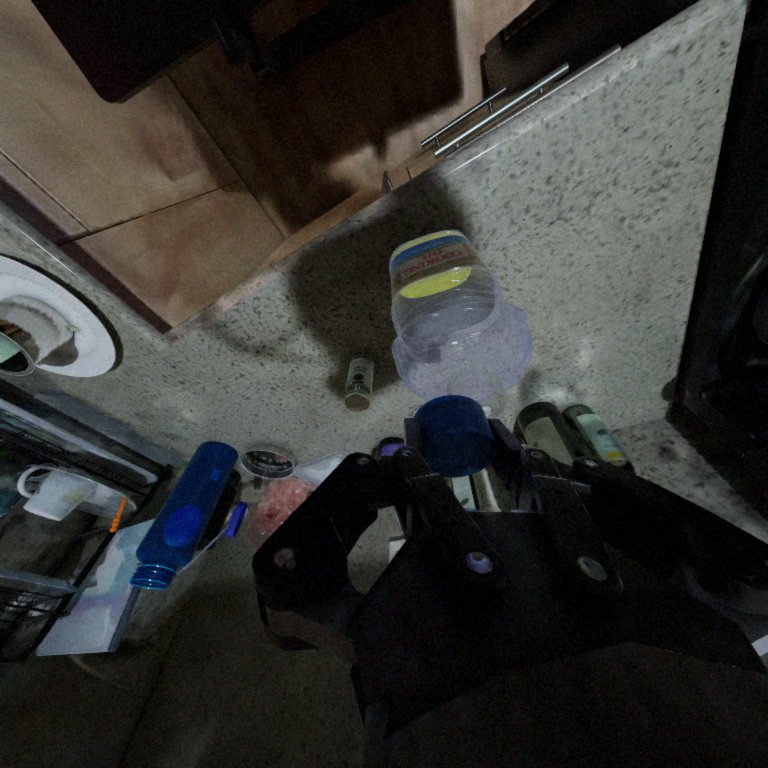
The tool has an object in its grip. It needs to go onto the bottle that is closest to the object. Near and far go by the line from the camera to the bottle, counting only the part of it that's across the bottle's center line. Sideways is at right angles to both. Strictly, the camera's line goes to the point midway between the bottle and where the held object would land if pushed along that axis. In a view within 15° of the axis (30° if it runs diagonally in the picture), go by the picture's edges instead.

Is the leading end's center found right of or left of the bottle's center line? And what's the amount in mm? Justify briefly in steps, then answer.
Leading end at (447, 419), bottle at (479, 408)
Gap along the axis ≈ 14.9 mm
Pushed straight on, it lands at (444, 401)
Its miss has a component of 32.1 px left
Scale that way ≈ 1.61 px/mm
Offset = 32.1 / 1.61 = 19.9 mm
So: Left, 19.9 mm
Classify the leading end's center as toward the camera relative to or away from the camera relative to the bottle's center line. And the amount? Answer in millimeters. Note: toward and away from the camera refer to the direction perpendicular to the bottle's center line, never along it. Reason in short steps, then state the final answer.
Leading end at (447, 419), bottle at (479, 408)
Gap along the axis ≈ 14.9 mm
Pushed straight on, it lands at (444, 401)
Its miss has a component of 14.3 px toward the camera
Scale that way ≈ 1.06 px/mm
Offset = 14.3 / 1.06 = 13.5 mm
So: Toward, 13.5 mm
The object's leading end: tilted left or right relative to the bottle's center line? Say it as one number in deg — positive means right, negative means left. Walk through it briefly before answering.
Leading end at (447, 419)
20 mm back along its center line: (454, 447)
If it were straight, that would be at (453, 447)
The difference has a component of 1.0 px right
At about 1.88 px/mm, that's 1.0 / 1.88 = 0.5 mm
Its tail end leans asin(0.5 / 20) = 1° that way, so its leading end points left
So: -1
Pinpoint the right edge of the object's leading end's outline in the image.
(483, 410)
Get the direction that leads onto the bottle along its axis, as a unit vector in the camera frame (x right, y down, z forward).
[0.02, -0.67, 0.74]
